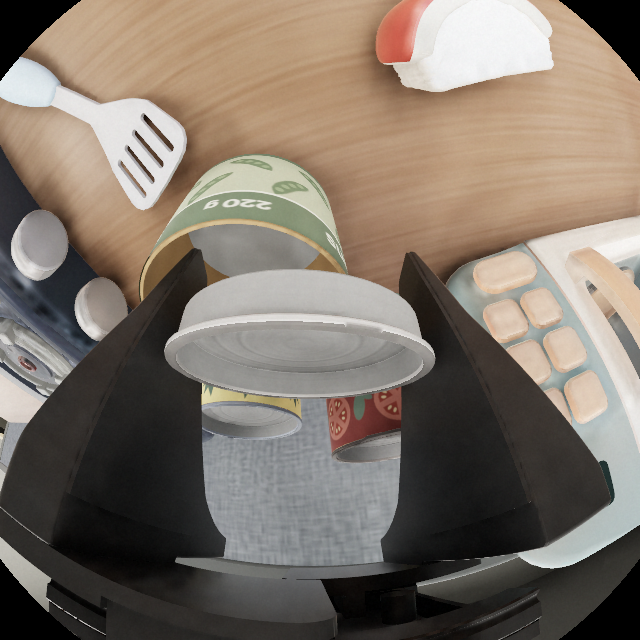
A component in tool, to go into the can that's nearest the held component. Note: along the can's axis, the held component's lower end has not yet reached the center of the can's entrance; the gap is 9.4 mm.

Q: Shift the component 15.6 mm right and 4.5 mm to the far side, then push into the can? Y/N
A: No. That move goes the wrong way. Tilt the component's rear end 14.9 degrees to the near side, pivoting on its leading end. Move the component 15.6 mm left and 4.5 mm to the far side. Then slide it straight in.

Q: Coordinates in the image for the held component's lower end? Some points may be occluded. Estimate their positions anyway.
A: (299, 336)

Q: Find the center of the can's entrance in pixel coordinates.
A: (243, 317)

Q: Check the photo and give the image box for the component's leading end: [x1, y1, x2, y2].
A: [184, 267, 416, 367]

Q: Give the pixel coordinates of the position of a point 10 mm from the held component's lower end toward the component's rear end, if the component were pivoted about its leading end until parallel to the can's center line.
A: (301, 370)

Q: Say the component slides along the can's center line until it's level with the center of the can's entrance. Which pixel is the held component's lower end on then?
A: (298, 309)

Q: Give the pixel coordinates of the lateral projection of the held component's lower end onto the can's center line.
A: (239, 343)

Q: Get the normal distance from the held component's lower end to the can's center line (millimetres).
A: 16.2 mm
